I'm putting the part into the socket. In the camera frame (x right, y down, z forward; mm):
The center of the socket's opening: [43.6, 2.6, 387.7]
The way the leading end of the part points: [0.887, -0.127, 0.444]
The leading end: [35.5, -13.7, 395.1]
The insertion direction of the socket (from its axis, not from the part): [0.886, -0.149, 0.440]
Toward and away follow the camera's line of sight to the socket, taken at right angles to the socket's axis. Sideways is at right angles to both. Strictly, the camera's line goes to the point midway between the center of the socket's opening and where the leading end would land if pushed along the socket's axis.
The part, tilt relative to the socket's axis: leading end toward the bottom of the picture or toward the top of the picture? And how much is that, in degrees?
1° down

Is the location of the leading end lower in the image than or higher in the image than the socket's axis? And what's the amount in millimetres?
17.5 mm higher

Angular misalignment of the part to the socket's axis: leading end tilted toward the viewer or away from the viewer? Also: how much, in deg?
0°

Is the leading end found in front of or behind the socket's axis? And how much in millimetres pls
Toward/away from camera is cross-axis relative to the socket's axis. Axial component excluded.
8.9 mm behind
